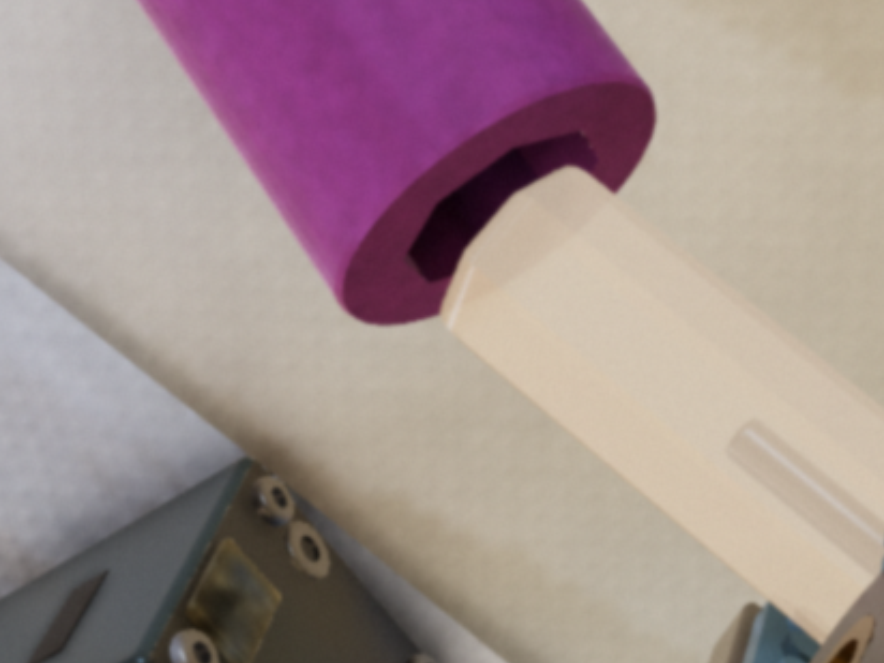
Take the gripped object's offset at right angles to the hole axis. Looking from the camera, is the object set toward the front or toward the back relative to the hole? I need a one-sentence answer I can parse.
It is set toward the front.
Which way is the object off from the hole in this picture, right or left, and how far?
Left, 1.4 mm
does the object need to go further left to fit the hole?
no
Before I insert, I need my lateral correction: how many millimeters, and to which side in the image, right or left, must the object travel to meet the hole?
1.4 mm, right
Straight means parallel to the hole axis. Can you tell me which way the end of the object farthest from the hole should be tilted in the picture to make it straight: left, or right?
Left
